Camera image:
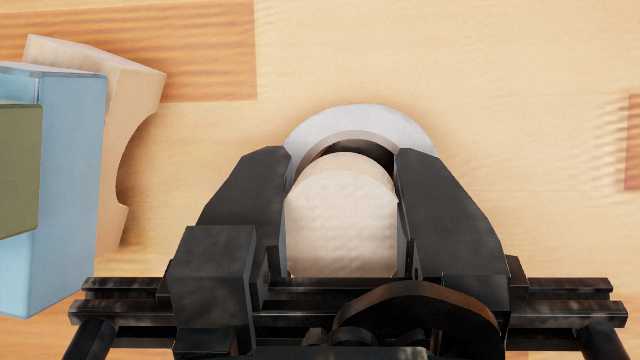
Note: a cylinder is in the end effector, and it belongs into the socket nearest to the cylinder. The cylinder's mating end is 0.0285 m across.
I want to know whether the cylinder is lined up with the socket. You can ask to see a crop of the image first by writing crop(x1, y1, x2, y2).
crop(260, 90, 510, 340)
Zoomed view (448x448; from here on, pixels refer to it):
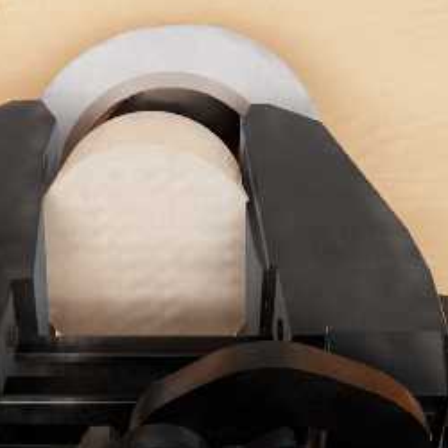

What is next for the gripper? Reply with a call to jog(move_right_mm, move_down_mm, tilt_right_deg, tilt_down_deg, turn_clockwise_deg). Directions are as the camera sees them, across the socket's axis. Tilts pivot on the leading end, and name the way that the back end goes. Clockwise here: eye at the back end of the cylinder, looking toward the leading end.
jog(2.7, -2.3, -5, -1, 0)
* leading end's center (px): [151, 205]
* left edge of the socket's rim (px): [71, 185]
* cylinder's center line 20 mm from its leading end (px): [146, 236]
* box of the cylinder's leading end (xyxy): [56, 110, 246, 297]
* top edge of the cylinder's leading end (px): [151, 110]
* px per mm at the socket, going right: 6.7
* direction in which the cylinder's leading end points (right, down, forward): [0.07, -0.16, 0.99]

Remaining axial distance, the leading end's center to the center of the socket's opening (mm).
Hard to tell from nearly end-on: probably 0 to 7 mm. A look from the side would settle it.
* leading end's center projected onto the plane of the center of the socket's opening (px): [152, 203]
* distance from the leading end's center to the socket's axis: 3.6 mm
